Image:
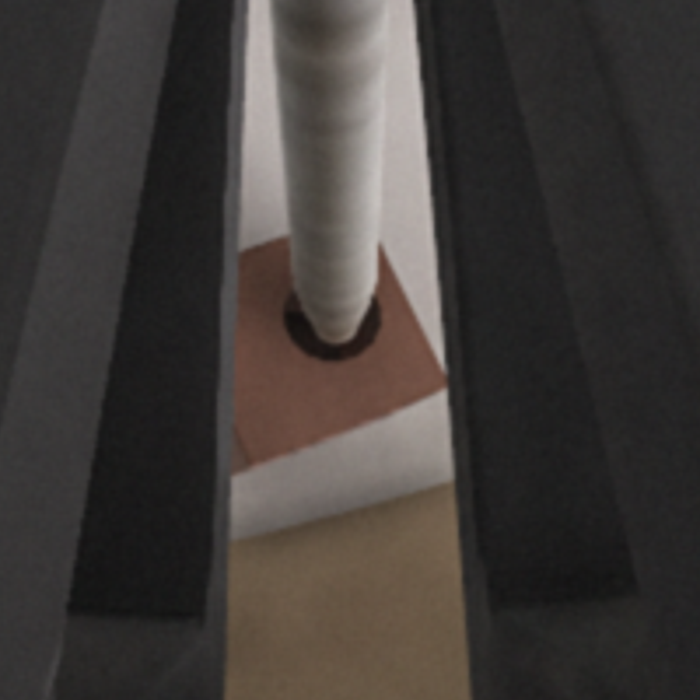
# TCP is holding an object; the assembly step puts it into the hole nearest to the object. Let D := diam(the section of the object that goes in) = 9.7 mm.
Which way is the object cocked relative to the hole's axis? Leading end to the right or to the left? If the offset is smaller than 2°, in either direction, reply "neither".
Right

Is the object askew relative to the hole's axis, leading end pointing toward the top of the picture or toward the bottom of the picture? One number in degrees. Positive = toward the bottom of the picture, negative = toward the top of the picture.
11.2

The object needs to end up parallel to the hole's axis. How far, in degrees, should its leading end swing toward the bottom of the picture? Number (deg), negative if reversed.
-11.2

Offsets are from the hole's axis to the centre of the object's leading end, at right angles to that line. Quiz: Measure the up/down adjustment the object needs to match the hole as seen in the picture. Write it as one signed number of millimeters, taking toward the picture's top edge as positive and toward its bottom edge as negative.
+1.9 mm

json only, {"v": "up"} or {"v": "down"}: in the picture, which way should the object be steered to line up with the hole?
{"v": "up"}

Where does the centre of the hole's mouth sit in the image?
[332, 315]

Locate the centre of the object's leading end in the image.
[335, 326]

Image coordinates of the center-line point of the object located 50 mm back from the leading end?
[332, 137]

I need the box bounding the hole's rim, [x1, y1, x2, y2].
[283, 270, 381, 361]

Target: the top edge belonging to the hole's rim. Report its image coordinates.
[332, 269]

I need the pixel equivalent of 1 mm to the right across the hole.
7.6

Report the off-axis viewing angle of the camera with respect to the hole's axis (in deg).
15.1°

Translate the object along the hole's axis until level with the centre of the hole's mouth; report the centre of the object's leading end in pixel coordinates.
[333, 328]

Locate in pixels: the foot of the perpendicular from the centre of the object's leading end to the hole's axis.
[334, 313]
